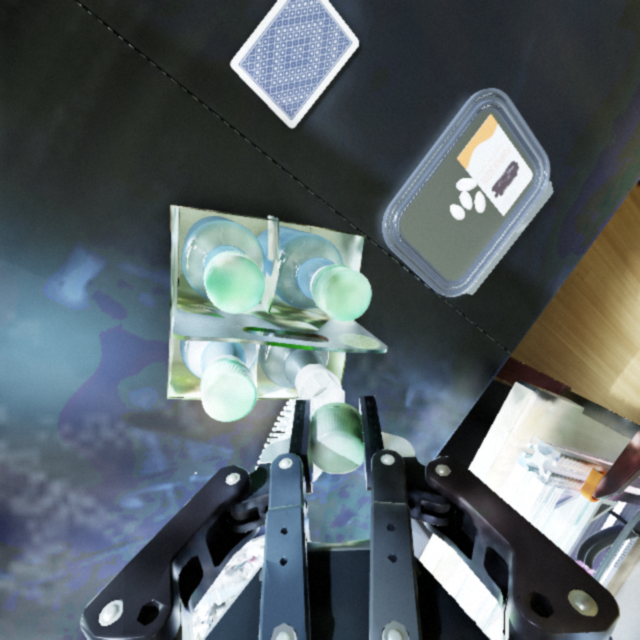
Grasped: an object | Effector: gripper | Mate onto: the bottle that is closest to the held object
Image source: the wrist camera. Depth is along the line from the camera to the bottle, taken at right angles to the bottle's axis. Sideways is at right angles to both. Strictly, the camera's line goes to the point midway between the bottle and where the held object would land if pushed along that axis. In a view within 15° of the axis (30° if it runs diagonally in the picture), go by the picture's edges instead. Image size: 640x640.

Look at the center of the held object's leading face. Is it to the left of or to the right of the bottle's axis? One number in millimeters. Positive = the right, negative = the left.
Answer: -1.7

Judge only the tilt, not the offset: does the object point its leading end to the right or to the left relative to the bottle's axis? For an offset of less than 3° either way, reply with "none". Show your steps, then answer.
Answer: Leading end at (336, 422)
20 mm back along its center line: (337, 454)
If it were straight, that would be at (353, 447)
The difference has a component of 16.8 px to the left
At about 2.34 px/mm, that's 16.8 / 2.34 = 7.2 mm
Its back end leans asin(7.2 / 20) = 21° that way, so its leading end points to the right
Final answer: Right

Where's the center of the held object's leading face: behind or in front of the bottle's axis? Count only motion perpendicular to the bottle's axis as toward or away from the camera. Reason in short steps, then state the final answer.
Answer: Leading end at (336, 422), bottle at (327, 401)
Gap along the axis ≈ 16.0 mm
Pushed straight on, it lands at (326, 406)
Its miss has a component of 3.3 px away from the viewer
Scale that way ≈ 1.61 px/mm
Offset = 3.3 / 1.61 = 2.0 mm
Final answer: Behind
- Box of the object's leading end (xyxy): [310, 401, 363, 442]
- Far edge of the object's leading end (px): (348, 440)
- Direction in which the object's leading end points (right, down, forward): [0.03, -0.44, 0.90]
